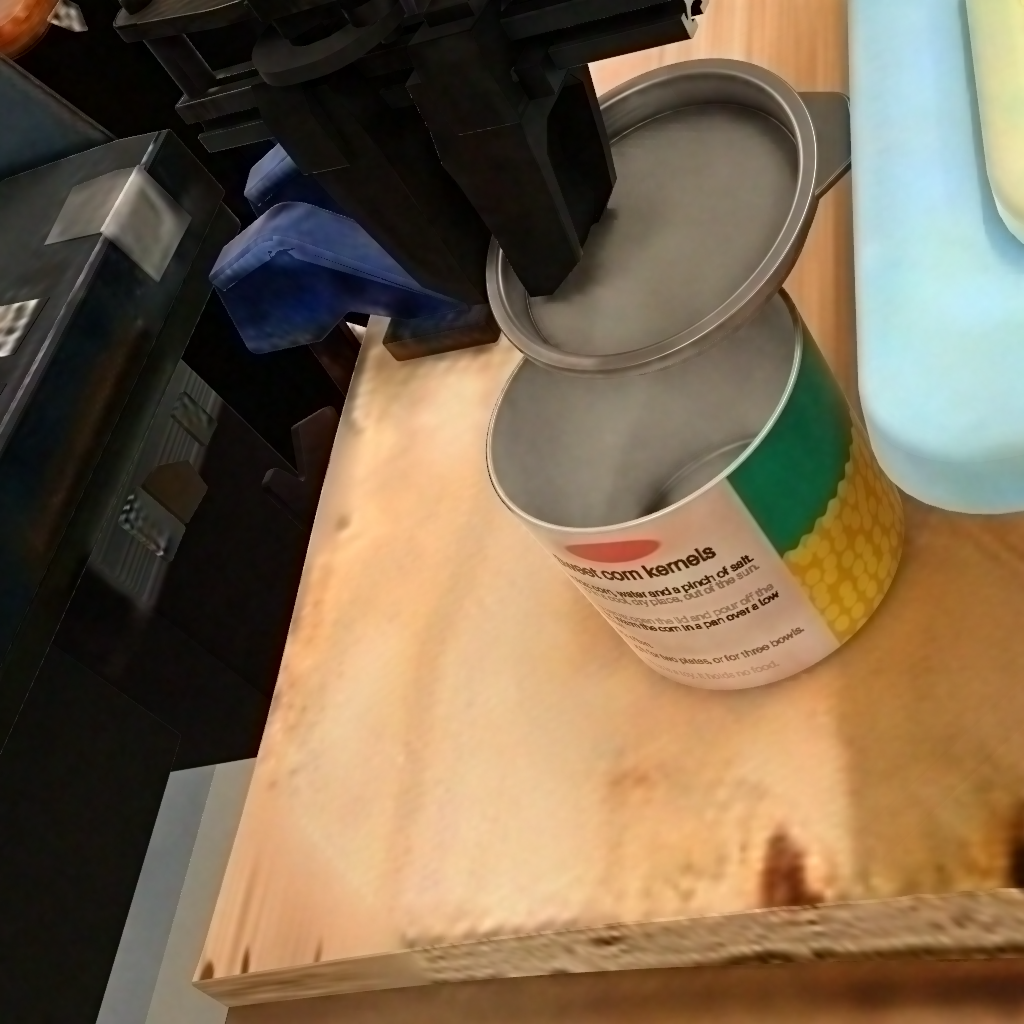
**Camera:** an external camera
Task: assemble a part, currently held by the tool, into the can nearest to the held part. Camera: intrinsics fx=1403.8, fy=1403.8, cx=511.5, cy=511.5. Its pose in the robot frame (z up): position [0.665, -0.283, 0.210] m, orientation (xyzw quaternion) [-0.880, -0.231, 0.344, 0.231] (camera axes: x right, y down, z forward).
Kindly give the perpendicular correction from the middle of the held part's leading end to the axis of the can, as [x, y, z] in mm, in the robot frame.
[3.1, -23.0, 0.0]
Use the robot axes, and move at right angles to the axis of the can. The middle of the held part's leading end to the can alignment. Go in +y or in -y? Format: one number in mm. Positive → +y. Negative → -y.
-23.0
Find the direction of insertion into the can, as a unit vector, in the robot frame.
[0.00, 0.00, -1.00]
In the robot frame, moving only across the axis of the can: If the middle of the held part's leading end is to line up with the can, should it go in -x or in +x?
+x
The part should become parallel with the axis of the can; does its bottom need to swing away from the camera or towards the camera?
towards
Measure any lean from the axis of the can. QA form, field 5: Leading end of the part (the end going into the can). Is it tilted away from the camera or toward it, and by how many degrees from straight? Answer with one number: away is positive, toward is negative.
8°
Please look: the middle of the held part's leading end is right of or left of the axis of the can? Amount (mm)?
18.1 mm right
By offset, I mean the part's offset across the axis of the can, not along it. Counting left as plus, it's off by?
-18.1 mm
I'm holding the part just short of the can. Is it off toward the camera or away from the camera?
It's off away from the camera.
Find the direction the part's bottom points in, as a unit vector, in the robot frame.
[-0.07, 0.16, -0.98]
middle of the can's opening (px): (634, 388)
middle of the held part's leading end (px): (664, 239)
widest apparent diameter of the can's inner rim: 337 px
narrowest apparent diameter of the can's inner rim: 218 px
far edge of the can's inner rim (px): (583, 302)
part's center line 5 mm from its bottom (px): (650, 222)
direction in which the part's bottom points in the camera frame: [0.53, 0.41, 0.74]
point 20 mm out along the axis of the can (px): (580, 311)
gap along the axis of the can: 11.8 mm
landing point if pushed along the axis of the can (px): (693, 285)
